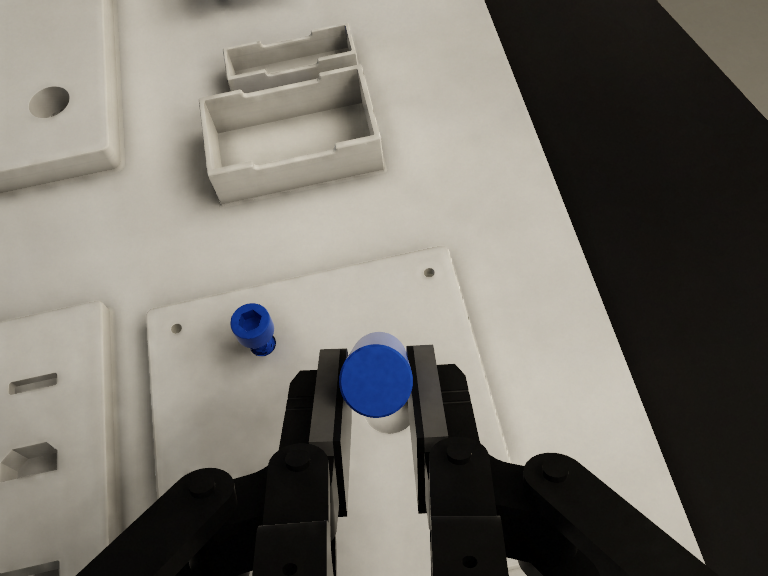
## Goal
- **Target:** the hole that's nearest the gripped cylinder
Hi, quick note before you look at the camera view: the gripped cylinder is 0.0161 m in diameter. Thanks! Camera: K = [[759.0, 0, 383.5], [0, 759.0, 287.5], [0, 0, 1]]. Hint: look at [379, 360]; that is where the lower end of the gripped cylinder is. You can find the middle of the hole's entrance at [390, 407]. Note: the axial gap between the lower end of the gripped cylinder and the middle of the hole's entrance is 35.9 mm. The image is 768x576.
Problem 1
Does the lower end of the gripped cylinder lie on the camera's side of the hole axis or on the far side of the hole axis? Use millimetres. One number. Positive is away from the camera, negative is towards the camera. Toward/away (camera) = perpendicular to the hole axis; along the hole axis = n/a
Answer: +1.6
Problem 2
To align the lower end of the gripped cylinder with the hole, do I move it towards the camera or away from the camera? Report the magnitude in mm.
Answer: 1.6 mm towards
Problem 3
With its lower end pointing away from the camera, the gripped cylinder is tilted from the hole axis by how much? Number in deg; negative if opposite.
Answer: +28
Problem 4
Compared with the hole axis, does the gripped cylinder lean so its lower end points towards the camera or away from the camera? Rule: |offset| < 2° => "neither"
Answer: away
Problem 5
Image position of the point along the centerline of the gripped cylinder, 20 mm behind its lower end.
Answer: [377, 367]
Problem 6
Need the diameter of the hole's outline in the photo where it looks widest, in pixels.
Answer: 53
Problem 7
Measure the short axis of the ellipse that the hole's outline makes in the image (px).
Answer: 50
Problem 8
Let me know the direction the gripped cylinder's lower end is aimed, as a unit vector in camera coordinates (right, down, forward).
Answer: [0.01, 0.00, 1.00]
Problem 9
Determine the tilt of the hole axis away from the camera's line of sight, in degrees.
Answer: 20
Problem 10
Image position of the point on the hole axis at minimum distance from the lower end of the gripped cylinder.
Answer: [381, 364]
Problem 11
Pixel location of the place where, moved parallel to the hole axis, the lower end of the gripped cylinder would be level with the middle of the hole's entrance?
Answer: [388, 403]
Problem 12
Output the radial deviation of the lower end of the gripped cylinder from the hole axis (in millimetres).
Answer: 1.6
